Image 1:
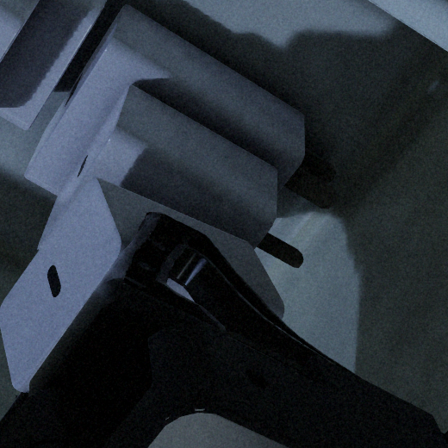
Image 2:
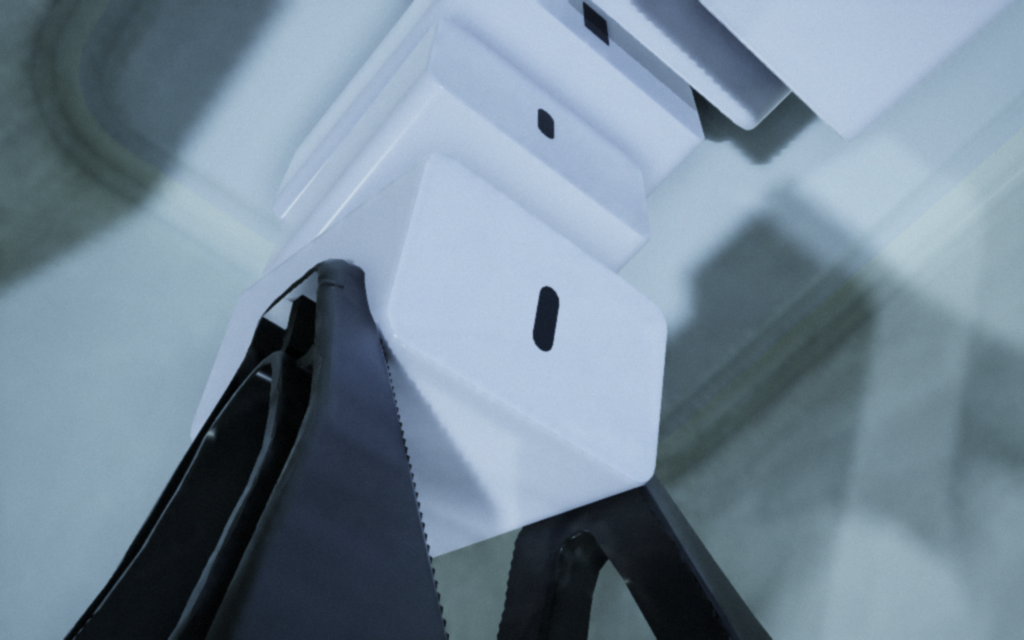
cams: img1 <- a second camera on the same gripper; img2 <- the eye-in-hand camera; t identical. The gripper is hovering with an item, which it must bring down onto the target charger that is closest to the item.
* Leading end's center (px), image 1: [125, 272]
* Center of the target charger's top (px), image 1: [153, 239]
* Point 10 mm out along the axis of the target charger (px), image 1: [148, 264]
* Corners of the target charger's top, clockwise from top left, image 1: [111, 132], [276, 225], [190, 333], [34, 252]
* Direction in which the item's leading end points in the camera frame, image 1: [-0.32, -0.56, 0.76]
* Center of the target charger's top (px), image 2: [450, 268]
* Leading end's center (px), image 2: [450, 295]
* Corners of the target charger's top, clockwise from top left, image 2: [431, 77], [651, 241], [466, 425], [258, 294]
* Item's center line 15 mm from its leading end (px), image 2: [427, 392]
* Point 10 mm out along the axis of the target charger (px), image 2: [445, 306]
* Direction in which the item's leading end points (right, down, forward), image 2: [0.15, -0.81, 0.57]
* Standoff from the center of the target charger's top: 14 mm
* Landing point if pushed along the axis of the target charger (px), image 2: [457, 241]
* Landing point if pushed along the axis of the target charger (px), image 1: [134, 236]

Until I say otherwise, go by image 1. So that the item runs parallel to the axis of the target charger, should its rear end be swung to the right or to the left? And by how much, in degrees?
Left, 22°

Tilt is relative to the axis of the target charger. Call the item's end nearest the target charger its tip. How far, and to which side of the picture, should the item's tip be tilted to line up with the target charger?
22° to the right

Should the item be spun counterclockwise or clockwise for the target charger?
Counterclockwise

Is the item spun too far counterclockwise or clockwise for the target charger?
Clockwise
